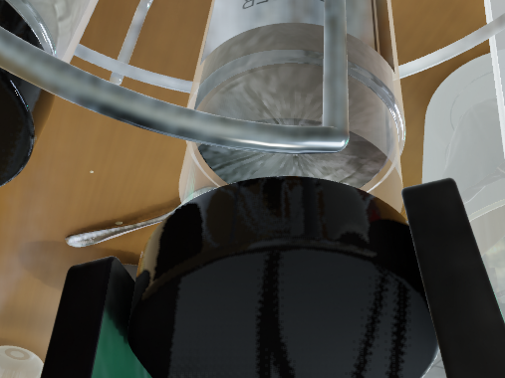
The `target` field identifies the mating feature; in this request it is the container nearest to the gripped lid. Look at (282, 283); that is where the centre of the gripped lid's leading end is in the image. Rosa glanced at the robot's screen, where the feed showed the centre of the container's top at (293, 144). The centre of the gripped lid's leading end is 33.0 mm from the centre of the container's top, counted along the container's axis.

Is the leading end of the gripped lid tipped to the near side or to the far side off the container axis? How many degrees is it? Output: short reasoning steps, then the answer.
If it were straight, the gripped lid would be seen about 57° from end-on
It's seen about 50° from end-on
Its tail end leans 57 - 50 = 7° to the near side, so its leading end points to the far side
=> 7° to the far side
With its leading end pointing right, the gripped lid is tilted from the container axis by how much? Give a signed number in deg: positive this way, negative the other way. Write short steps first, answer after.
Leading end at (282, 283)
10 mm back along its center line: (284, 337)
If it were straight, that would be at (278, 341)
The difference has a component of 5.7 px right
At about 6.91 px/mm, that's 5.7 / 6.91 = 0.8 mm
Its tail end leans asin(0.8 / 10) = 5° that way, so its leading end points left
=> -5
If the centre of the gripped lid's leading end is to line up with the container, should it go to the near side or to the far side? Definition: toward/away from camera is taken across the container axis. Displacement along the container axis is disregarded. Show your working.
Leading end at (282, 283), container at (293, 144)
Gap along the axis ≈ 33.0 mm
Pushed straight on, it lands at (291, 136)
Its miss has a component of 7.5 px to the near side
Scale that way ≈ 3.7 px/mm
Offset = 7.5 / 3.7 = 2.0 mm
=> Far side
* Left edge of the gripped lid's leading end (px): (138, 283)
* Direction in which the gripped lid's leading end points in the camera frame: [-0.02, -0.63, 0.78]
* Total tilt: 9°
